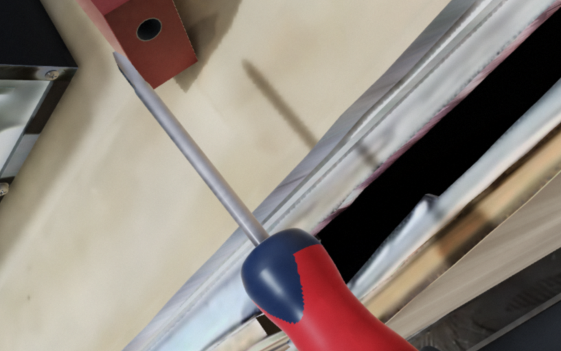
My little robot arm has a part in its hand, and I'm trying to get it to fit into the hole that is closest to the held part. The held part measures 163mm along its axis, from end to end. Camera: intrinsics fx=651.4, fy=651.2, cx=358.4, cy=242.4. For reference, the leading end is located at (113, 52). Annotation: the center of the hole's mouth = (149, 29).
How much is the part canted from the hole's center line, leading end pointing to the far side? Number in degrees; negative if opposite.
-0.9

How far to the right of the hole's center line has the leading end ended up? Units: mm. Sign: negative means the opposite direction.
-12.1

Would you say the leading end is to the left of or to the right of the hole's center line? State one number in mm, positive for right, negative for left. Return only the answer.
-12.1

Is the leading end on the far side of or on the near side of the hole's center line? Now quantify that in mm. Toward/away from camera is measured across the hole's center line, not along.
12.4 mm to the near side

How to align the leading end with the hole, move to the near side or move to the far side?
Far side
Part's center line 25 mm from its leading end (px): (163, 115)
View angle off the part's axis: 50.7 degrees
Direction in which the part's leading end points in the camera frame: [-0.62, -0.74, 0.25]
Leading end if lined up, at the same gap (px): (166, 50)
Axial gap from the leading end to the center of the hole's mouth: 9.6 mm
